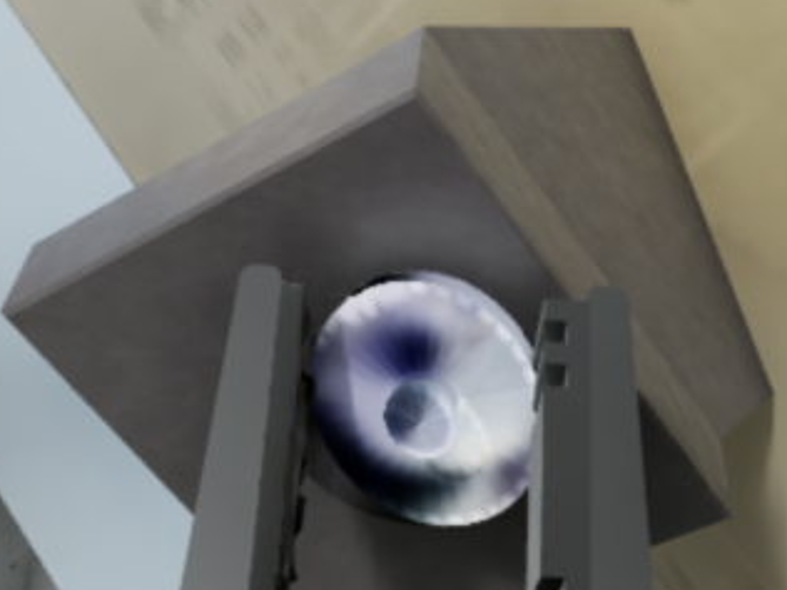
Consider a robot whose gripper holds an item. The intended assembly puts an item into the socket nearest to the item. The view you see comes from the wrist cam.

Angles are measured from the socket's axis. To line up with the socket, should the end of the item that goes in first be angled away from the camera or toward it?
toward
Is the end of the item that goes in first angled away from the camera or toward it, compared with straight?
away
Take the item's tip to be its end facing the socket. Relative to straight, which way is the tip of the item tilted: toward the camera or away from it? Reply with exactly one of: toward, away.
away
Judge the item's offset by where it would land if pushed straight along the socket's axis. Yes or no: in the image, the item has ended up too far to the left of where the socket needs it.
No
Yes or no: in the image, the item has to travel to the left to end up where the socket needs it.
Yes
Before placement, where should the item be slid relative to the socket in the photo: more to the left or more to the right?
It should be slid more to the left.
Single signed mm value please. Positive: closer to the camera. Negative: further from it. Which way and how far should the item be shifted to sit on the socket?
-11
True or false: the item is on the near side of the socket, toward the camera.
True
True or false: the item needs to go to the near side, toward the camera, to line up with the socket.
False
